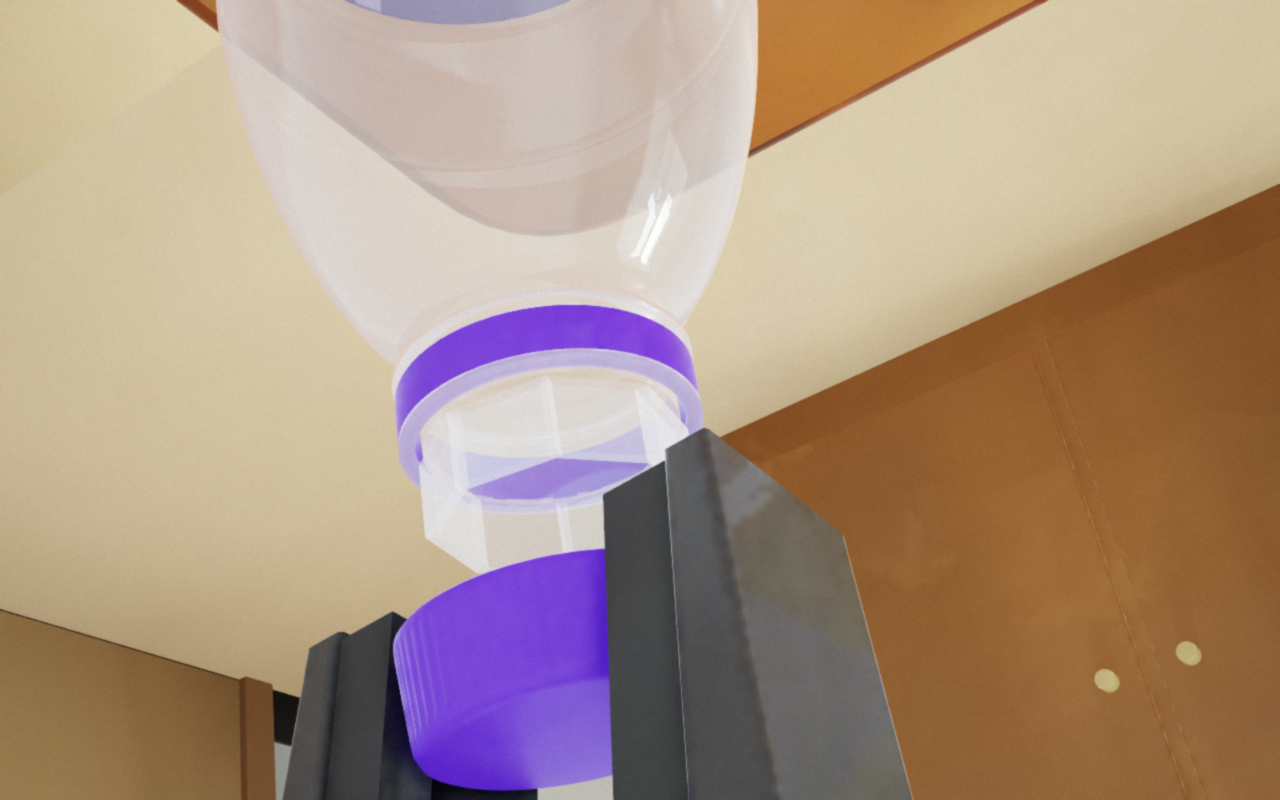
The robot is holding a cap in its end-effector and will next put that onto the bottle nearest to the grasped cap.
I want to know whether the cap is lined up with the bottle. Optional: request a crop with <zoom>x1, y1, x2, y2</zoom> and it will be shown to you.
<zoom>250, 240, 810, 800</zoom>
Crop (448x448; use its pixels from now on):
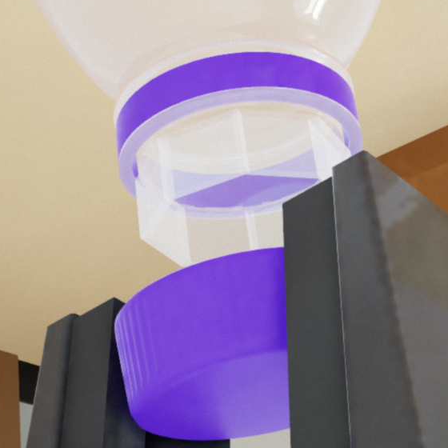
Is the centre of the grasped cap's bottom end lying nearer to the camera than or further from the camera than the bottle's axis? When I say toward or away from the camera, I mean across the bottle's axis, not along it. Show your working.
Leading end at [247, 305], bottle at [251, 222]
Gap along the axis ≈ 8.8 mm
Pushed straight on, it lands at [238, 241]
Its miss has a component of 17.6 px further from the camera
Scale that way ≈ 3.55 px/mm
Offset = 17.6 / 3.55 = 5.0 mm
Answer: Further
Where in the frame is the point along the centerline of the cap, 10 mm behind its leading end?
[261, 382]
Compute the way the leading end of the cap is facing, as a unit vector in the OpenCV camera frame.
[-0.20, -0.85, 0.49]
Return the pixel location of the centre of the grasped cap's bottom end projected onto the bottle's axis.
[260, 287]
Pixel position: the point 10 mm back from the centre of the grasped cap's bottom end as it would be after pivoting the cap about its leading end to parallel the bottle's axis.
[257, 383]
